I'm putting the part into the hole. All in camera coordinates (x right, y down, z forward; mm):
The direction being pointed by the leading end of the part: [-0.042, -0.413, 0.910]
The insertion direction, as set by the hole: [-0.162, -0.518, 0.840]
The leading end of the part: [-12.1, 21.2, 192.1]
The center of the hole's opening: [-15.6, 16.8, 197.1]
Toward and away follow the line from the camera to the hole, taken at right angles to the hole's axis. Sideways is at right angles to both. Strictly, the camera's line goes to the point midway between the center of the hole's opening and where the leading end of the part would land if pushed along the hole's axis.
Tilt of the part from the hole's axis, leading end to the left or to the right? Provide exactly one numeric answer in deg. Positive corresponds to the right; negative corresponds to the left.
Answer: 6
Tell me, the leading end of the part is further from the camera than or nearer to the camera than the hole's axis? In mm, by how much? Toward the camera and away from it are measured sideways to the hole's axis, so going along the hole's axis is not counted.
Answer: 1 mm further
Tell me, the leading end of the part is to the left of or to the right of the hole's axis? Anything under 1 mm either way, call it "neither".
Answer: right
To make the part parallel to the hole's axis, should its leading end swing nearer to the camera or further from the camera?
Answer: nearer
